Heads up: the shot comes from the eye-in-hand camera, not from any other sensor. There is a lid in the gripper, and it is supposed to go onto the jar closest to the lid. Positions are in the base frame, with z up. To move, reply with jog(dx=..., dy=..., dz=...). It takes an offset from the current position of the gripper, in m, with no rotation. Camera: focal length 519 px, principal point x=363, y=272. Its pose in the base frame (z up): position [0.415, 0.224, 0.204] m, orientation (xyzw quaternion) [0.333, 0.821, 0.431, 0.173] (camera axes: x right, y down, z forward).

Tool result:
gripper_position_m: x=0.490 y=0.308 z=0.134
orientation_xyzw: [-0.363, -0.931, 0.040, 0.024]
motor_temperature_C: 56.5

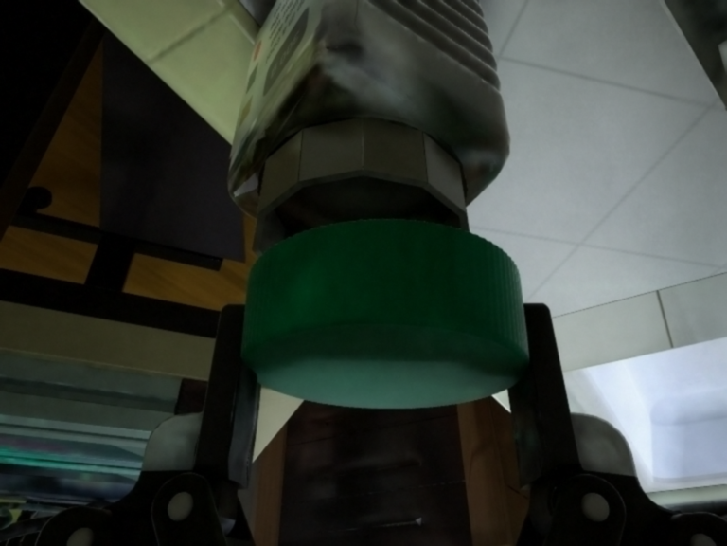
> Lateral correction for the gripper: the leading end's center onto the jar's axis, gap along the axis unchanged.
jog(dx=0.006, dy=-0.001, dz=0.000)
